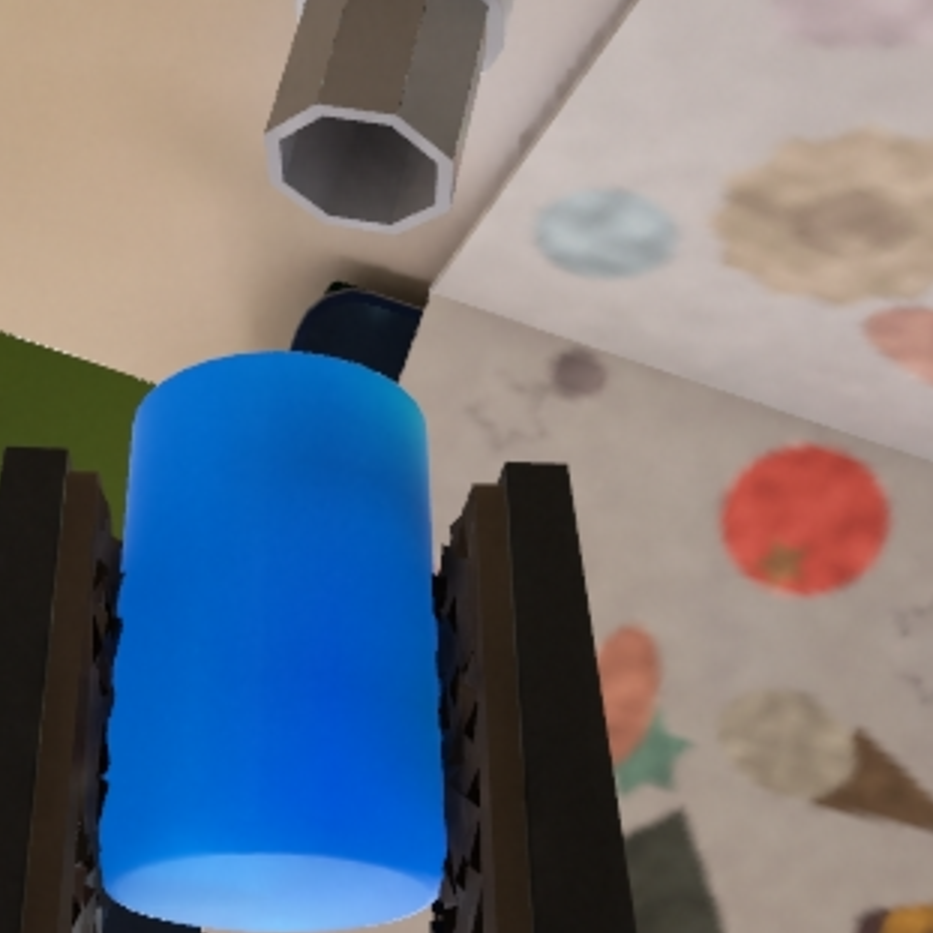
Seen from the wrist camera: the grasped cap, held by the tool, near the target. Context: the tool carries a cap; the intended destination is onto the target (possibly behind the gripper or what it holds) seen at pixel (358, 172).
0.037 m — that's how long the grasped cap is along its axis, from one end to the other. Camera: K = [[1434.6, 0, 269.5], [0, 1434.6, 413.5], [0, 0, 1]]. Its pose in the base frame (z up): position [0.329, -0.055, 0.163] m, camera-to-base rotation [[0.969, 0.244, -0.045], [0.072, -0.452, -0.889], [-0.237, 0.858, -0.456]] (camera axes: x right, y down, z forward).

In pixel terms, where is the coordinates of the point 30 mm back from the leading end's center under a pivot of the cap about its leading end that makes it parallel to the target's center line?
[183, 790]

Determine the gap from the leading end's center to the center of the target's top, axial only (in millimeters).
29.9 mm

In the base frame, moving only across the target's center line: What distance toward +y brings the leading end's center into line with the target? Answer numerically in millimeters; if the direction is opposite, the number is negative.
-3.2

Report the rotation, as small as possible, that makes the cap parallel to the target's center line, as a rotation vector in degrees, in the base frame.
[5, -12, 0]

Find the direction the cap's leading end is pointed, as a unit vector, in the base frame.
[-0.21, -0.09, -0.97]

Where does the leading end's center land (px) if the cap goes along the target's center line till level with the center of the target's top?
[356, 150]

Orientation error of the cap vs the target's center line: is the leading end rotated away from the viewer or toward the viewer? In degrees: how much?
Away, 5.8°

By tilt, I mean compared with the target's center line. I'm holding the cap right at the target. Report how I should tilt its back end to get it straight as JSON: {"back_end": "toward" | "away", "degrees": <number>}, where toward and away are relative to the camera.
{"back_end": "away", "degrees": 5.8}

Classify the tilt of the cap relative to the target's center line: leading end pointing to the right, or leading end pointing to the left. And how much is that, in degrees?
Left, 12.0°

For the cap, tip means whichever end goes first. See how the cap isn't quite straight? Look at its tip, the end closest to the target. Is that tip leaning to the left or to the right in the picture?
Left

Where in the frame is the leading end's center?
[280, 432]

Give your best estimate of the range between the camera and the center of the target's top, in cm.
13.6 cm

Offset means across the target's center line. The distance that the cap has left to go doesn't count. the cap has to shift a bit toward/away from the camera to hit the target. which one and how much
away, 3.1 mm

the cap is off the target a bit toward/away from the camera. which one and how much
toward, 3.1 mm

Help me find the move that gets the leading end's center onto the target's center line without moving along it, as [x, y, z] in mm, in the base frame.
[0.6, -3.2, 0.0]

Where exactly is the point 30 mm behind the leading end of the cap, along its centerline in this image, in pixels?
[273, 793]

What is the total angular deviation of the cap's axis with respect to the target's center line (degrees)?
13.3°
